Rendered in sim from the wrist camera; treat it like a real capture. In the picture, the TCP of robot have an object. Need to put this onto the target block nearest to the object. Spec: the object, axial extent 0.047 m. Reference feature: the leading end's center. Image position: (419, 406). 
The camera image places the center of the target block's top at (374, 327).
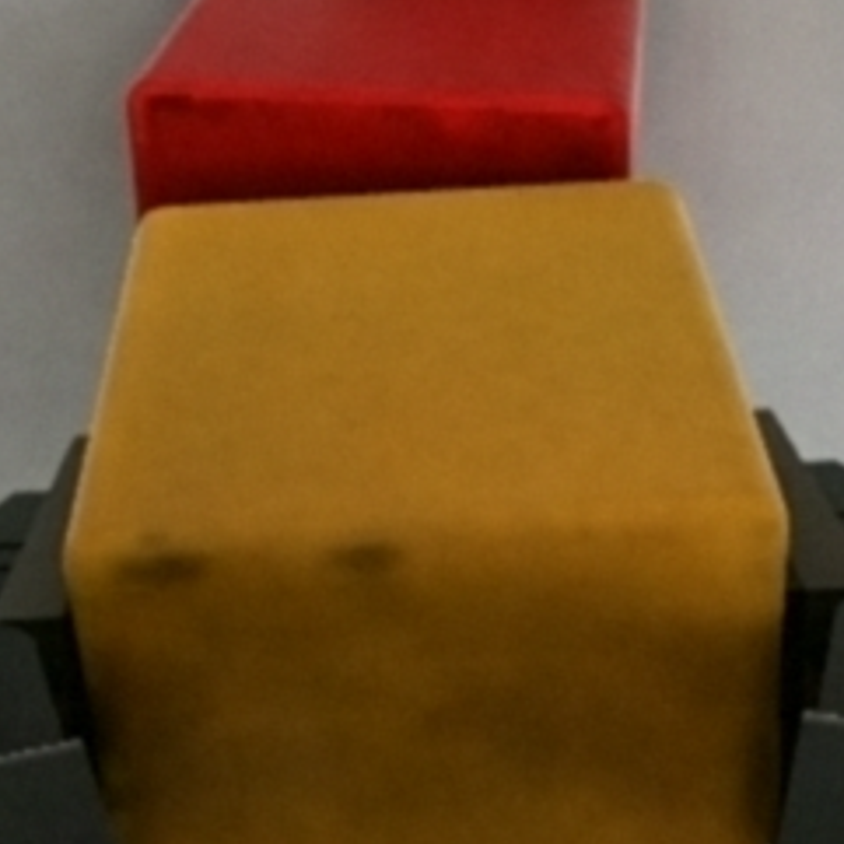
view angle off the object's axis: 35°
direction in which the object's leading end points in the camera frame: [-0.01, -0.47, 0.88]
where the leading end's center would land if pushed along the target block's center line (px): (427, 373)

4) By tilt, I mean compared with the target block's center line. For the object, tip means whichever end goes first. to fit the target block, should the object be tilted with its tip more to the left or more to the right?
right

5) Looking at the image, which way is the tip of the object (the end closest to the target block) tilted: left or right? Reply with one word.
left

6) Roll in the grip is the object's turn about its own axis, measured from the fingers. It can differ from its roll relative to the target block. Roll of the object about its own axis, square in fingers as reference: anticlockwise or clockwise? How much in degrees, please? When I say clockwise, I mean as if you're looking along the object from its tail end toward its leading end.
1° anticlockwise

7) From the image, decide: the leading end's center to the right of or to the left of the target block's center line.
right

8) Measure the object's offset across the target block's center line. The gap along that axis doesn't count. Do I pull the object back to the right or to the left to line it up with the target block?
left

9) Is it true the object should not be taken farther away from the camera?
Yes

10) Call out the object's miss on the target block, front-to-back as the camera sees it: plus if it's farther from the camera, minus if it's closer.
+3.3 mm

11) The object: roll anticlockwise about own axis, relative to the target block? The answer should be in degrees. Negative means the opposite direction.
2
